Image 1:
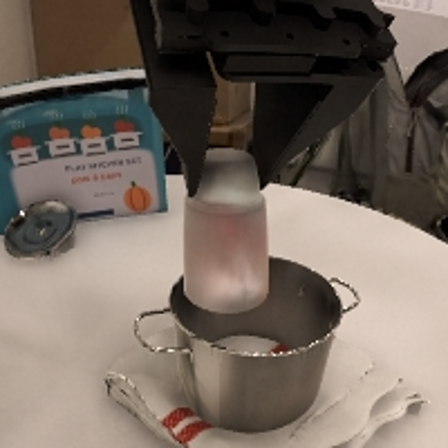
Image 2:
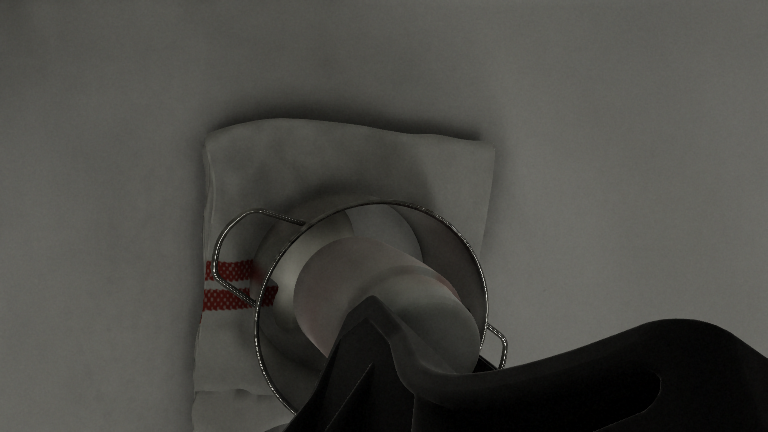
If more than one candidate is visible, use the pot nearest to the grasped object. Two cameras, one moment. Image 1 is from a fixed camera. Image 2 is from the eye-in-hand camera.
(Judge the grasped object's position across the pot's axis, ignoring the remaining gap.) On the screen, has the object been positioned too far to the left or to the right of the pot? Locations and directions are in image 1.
It has been positioned too far to the left.

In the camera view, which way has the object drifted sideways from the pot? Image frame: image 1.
To the left

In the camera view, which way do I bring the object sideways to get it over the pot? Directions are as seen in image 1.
To the right

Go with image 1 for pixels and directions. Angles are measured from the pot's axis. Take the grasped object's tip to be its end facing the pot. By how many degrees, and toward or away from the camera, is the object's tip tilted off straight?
2.0 degrees, away from the camera.
